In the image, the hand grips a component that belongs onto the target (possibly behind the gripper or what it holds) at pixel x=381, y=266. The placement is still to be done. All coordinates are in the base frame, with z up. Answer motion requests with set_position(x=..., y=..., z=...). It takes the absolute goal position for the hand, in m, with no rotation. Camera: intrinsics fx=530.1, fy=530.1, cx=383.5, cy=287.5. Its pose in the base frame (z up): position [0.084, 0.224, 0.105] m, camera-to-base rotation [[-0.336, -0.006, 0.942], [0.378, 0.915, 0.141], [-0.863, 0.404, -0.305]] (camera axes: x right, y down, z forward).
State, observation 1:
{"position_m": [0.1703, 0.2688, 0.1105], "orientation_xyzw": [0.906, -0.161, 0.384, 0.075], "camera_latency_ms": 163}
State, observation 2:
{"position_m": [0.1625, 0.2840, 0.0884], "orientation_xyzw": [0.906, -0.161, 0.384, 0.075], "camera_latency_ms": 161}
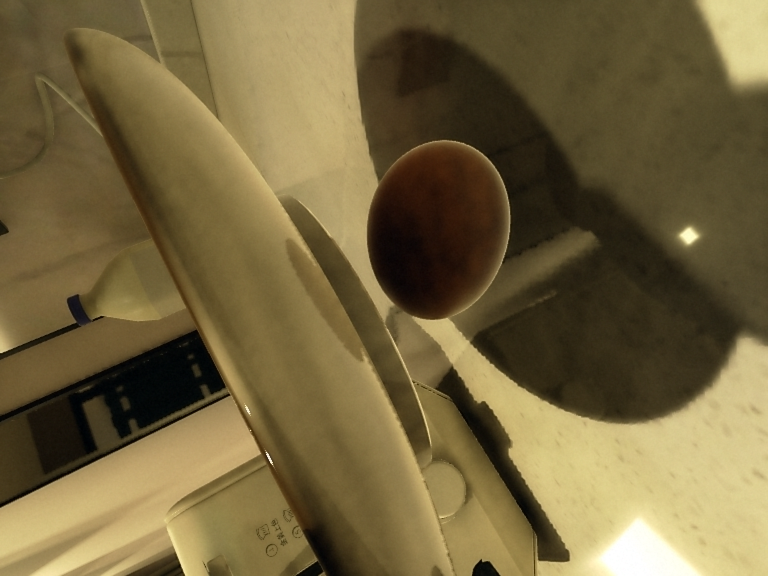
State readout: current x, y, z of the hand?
[0.1625, 0.2840, 0.0884]
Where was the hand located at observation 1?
[0.1703, 0.2688, 0.1105]
